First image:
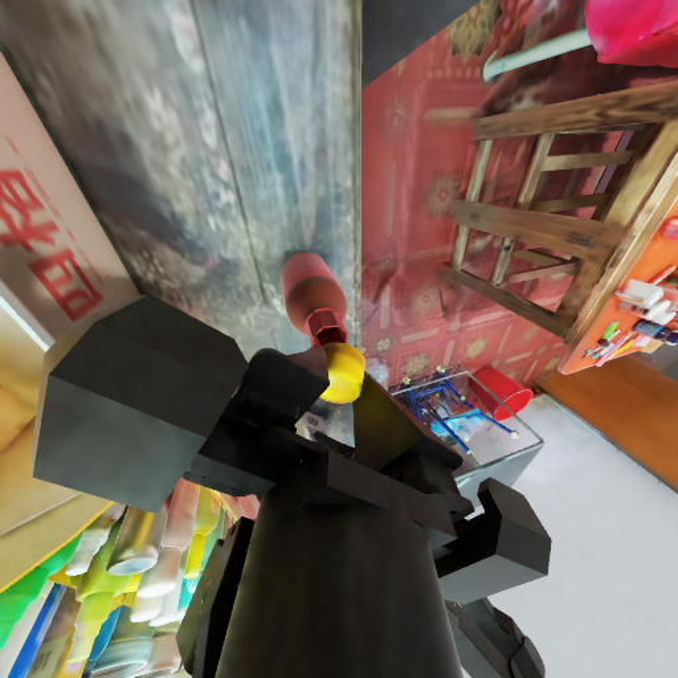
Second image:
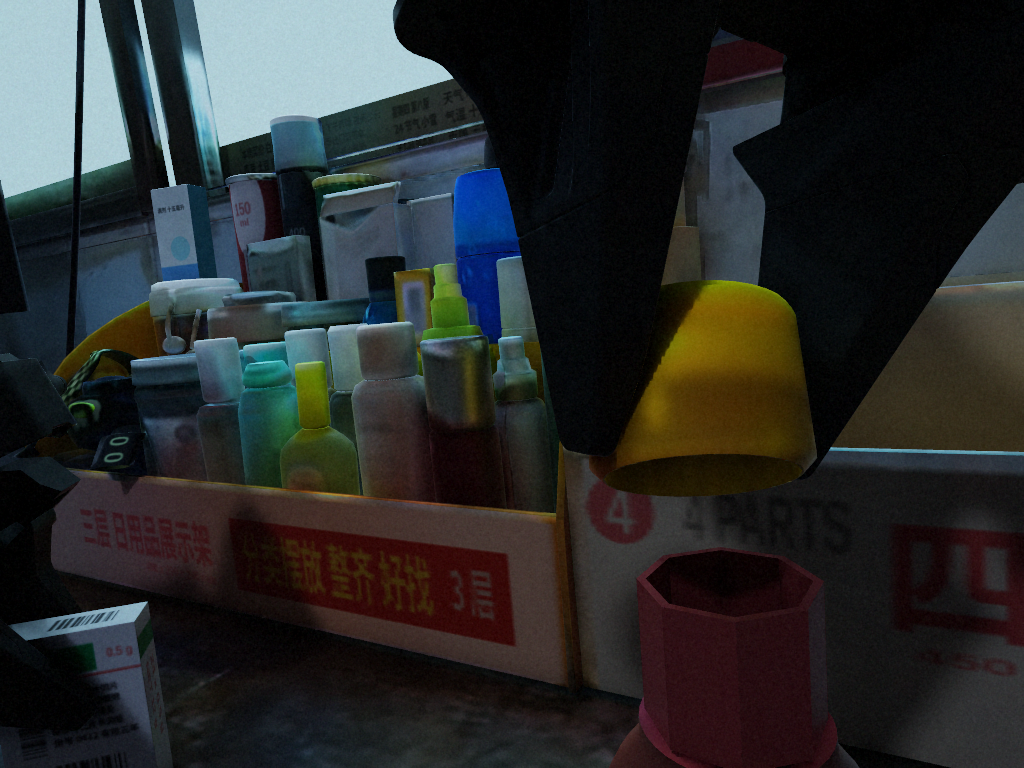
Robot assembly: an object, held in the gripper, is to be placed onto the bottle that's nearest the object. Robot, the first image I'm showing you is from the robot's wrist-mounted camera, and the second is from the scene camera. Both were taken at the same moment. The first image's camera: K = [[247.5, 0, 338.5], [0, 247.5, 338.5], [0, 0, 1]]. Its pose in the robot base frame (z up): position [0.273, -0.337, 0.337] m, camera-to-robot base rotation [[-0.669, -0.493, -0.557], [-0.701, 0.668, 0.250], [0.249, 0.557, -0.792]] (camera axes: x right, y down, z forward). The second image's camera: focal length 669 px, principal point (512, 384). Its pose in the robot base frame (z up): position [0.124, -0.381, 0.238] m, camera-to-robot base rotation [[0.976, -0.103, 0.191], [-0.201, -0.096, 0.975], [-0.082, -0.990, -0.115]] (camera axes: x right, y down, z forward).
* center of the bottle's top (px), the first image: (330, 341)
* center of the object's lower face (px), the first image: (341, 357)
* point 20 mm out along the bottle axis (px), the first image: (336, 357)
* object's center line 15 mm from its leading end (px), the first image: (336, 374)
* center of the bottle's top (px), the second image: (727, 579)
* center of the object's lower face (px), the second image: (699, 478)
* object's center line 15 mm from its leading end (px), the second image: (691, 387)
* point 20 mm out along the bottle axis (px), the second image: (721, 458)
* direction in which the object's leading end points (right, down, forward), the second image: [-0.01, 0.94, -0.35]
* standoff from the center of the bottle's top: 17.7 mm
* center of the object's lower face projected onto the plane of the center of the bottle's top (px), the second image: (705, 586)
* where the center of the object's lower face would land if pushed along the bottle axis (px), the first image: (335, 343)
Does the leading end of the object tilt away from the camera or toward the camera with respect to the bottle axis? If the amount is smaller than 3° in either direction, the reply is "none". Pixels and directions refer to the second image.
toward
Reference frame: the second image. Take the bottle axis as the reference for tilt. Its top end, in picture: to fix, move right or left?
right
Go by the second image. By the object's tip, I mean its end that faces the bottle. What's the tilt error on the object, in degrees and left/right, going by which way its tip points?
2° right
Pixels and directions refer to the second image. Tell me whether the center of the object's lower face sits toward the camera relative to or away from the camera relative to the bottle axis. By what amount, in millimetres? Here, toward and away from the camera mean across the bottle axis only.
2.9 mm toward
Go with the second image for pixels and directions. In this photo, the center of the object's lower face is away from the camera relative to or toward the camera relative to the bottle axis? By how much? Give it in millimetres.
2.9 mm toward
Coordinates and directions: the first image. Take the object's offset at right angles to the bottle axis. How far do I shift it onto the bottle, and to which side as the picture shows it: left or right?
2.9 mm to the left
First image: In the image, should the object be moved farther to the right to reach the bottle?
No
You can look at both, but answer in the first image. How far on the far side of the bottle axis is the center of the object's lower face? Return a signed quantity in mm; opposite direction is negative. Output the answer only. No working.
3.4
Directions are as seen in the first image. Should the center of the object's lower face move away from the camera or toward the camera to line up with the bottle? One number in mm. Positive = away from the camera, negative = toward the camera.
-3.4
